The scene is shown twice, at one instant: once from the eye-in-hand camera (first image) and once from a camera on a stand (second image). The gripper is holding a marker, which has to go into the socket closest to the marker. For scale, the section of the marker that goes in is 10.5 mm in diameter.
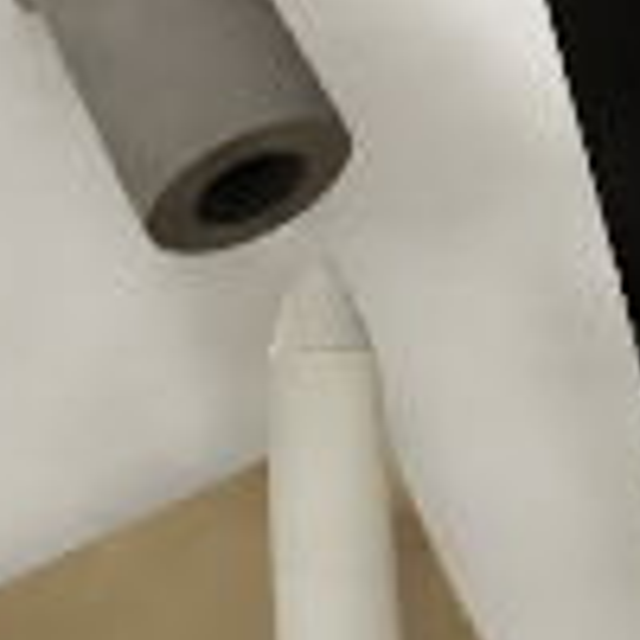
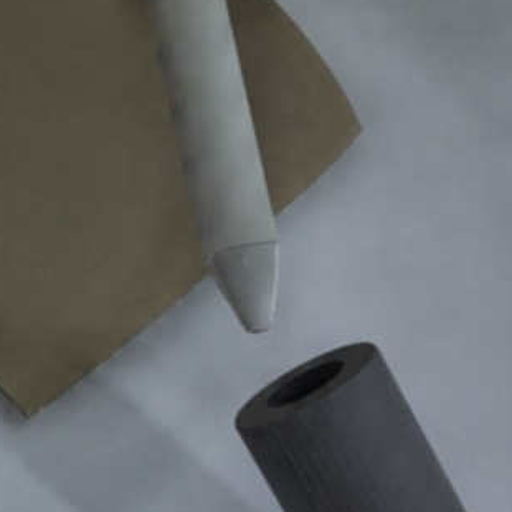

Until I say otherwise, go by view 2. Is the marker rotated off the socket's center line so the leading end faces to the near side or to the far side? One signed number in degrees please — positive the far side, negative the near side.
-17
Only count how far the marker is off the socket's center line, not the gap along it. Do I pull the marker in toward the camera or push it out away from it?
Push it out away from the camera, 1.2 mm.
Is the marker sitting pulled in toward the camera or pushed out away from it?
Pulled in toward the camera, 1.2 mm.
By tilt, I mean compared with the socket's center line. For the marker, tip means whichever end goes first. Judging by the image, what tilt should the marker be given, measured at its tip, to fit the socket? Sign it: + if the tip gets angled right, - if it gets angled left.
17°
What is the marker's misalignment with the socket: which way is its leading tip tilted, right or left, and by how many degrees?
Left, 17 degrees
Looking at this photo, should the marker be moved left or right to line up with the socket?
It should be moved right.
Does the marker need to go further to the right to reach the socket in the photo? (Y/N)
Y
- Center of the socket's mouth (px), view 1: (251, 189)
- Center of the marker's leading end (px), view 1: (316, 261)
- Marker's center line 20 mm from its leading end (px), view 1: (328, 460)
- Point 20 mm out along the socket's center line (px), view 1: (344, 358)
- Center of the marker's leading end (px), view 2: (258, 331)
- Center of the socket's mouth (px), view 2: (304, 383)
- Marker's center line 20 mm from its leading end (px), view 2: (226, 187)
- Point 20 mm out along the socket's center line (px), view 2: (233, 256)
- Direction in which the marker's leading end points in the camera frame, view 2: [0.22, 0.97, -0.08]
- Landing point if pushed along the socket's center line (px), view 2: (292, 393)
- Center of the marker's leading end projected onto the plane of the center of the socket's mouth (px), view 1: (272, 182)
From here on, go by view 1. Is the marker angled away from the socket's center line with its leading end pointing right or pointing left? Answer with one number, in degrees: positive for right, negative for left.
23
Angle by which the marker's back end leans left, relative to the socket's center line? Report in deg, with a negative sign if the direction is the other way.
23
